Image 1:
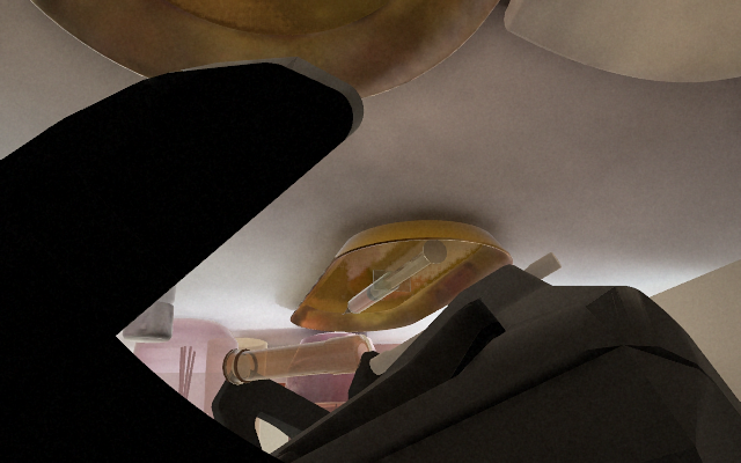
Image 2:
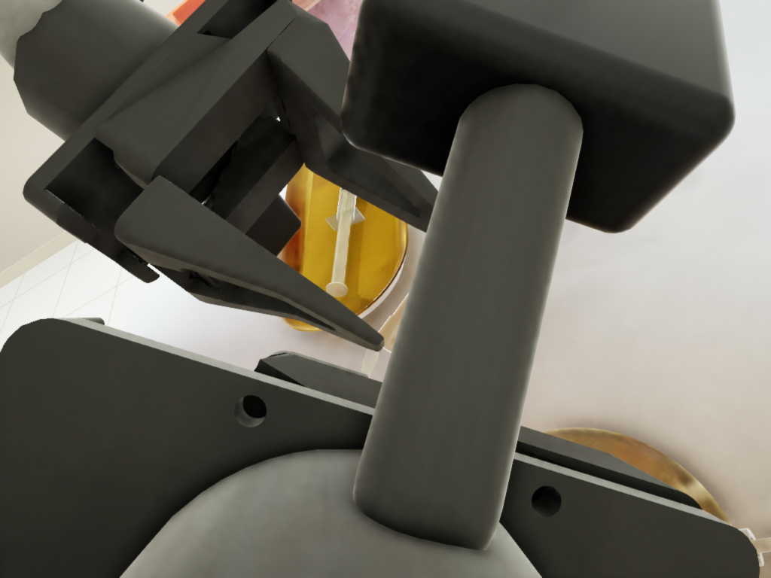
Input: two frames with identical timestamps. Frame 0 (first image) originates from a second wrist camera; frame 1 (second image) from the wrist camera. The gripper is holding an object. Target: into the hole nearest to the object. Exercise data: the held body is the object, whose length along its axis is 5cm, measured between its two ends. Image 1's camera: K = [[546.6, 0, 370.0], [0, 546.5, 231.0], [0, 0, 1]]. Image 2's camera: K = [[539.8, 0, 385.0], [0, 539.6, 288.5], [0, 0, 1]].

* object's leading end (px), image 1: [374, 367]
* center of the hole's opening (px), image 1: [362, 352]
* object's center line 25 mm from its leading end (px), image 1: [458, 317]
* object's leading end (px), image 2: [373, 350]
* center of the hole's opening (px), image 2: [385, 346]
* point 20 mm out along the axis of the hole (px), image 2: [350, 400]
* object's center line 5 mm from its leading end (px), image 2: [368, 365]
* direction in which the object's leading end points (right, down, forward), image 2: [0.31, -0.95, 0.03]
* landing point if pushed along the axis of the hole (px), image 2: [379, 341]
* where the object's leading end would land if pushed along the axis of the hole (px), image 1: [363, 369]
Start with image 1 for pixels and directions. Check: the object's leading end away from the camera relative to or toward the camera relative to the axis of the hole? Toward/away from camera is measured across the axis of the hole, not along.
toward
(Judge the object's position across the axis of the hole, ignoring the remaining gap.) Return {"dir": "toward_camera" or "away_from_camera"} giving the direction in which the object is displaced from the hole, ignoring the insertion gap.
{"dir": "toward_camera"}
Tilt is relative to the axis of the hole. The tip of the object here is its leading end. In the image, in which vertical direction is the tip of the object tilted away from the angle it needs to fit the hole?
Down
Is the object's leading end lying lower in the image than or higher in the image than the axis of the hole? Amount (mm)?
3.9 mm lower
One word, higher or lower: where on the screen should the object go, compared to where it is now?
higher
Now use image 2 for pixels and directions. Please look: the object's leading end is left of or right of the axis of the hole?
left
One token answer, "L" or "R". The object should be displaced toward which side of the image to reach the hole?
R
